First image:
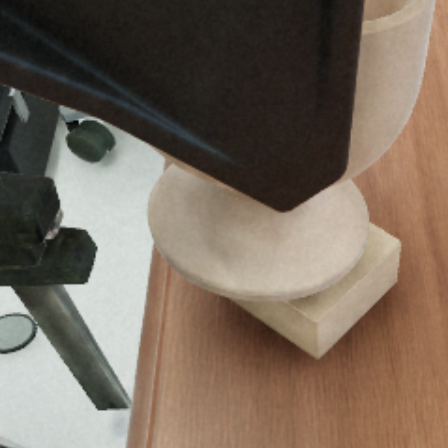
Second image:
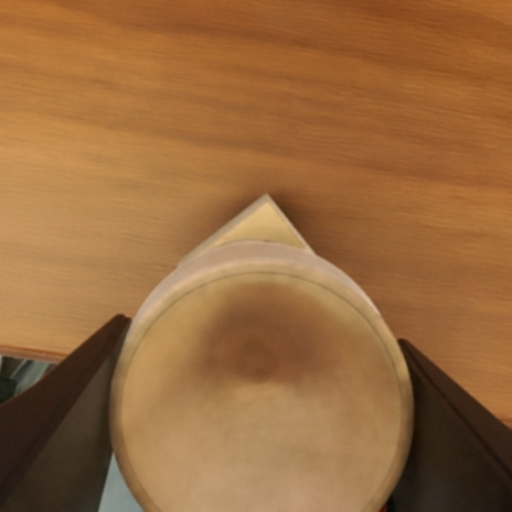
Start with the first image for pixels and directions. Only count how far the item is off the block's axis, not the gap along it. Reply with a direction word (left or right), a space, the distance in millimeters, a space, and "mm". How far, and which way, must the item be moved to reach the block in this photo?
right 8.5 mm

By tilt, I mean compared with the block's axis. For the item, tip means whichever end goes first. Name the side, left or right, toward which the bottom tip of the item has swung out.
left

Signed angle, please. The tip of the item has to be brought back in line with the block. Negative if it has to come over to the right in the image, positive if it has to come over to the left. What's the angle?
-5°

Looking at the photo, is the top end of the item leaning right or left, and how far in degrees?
Right, 5°
